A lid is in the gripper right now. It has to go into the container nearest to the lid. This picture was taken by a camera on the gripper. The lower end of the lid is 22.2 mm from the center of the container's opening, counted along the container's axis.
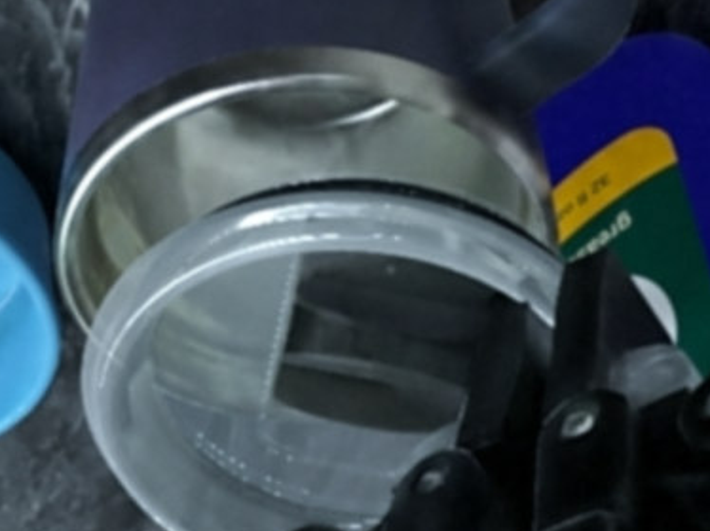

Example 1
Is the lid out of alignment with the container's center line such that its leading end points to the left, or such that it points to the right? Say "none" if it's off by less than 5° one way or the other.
Right
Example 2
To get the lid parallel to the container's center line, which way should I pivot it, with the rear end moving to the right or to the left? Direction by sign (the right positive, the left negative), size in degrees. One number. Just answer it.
8
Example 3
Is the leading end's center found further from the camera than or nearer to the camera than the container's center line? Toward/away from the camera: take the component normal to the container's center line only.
Nearer
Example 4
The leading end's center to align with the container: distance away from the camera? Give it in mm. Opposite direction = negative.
2.1
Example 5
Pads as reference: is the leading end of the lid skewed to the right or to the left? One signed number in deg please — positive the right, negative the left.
-2
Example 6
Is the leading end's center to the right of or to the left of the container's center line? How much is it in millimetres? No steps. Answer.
Right, 8.9 mm
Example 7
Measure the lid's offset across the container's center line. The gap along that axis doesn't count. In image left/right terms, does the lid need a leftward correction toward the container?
Yes
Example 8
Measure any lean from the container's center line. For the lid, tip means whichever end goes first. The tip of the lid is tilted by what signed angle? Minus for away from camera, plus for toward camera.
-7°
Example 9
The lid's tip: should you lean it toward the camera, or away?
toward
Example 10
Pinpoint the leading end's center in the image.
(372, 358)
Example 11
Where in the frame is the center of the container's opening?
(315, 274)
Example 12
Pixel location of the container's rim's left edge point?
(75, 287)
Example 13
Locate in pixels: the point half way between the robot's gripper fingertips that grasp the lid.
(581, 321)
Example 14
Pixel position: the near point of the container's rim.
(301, 92)
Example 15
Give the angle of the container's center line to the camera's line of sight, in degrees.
47°
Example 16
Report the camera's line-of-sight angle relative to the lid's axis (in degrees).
44°
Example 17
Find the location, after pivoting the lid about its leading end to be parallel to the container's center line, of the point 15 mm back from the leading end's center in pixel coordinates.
(377, 429)
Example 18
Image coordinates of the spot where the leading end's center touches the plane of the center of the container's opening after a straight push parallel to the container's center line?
(364, 263)
